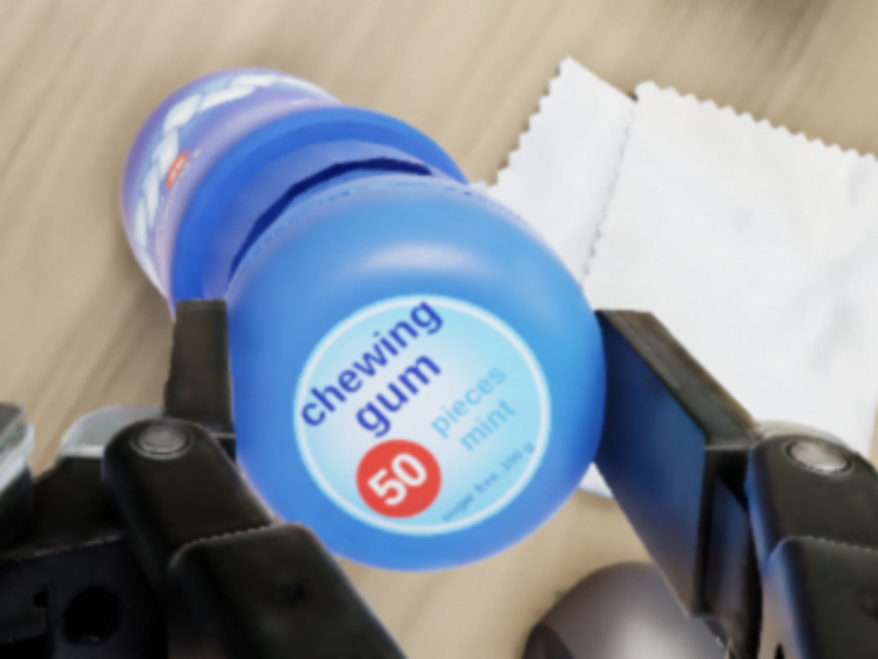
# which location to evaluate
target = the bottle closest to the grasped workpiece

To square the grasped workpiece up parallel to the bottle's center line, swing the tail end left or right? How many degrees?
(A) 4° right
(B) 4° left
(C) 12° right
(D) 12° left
C
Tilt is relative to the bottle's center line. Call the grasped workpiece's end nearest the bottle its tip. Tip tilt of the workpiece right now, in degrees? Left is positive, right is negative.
-12°
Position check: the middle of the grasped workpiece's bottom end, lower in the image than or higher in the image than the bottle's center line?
lower
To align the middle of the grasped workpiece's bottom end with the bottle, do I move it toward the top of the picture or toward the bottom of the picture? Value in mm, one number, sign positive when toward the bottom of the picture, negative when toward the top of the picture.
-5
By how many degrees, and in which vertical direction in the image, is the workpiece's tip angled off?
5° up
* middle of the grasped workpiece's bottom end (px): (398, 350)
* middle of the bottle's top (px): (375, 306)
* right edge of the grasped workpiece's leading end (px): (584, 356)
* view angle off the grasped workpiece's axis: 25°
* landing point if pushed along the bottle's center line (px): (383, 336)
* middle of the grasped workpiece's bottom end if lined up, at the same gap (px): (389, 320)
